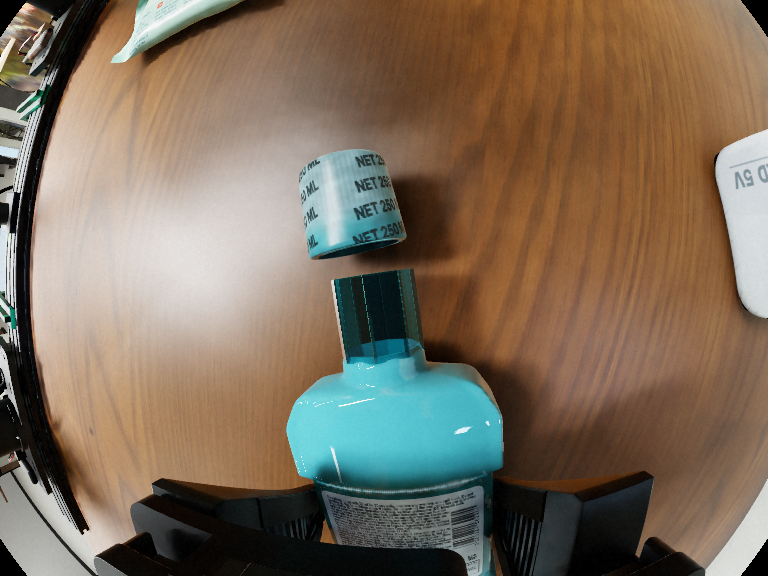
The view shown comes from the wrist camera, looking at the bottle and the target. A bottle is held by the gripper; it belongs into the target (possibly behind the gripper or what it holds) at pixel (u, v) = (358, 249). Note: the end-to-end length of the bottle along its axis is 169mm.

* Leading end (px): [371, 274]
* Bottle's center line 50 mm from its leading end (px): [393, 417]
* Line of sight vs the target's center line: 84°
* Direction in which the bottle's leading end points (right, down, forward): [-0.15, -0.99, -0.03]
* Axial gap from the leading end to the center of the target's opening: 9 mm
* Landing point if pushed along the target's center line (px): [365, 247]
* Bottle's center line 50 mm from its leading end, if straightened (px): [402, 415]
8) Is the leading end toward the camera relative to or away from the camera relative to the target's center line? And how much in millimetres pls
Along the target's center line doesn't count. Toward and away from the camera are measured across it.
Unclear from this view: probably between 11 mm toward and 4 mm away. A closer look or another angle would help.
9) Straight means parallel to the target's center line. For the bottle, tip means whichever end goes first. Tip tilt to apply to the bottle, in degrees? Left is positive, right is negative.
+4°
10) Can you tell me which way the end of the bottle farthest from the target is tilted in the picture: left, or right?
Left
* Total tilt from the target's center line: 4°
